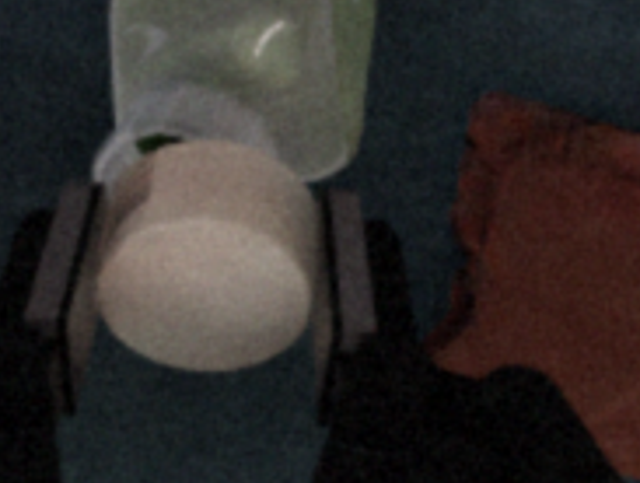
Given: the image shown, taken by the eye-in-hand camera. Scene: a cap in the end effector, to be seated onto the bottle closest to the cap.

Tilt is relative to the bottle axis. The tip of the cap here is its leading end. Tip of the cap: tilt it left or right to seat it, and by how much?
Right by 11°
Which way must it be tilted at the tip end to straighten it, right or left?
right
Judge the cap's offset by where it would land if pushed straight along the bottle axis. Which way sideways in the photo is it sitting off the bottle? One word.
right
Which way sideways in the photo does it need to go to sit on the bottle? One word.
left
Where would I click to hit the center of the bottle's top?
[175, 202]
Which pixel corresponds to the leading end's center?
[211, 224]
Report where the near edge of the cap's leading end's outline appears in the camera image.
[248, 145]
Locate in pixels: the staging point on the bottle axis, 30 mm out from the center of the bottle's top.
[122, 307]
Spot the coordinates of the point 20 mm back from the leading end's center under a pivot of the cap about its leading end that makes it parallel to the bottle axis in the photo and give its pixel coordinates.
[180, 295]
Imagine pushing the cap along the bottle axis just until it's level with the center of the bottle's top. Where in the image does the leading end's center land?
[217, 211]
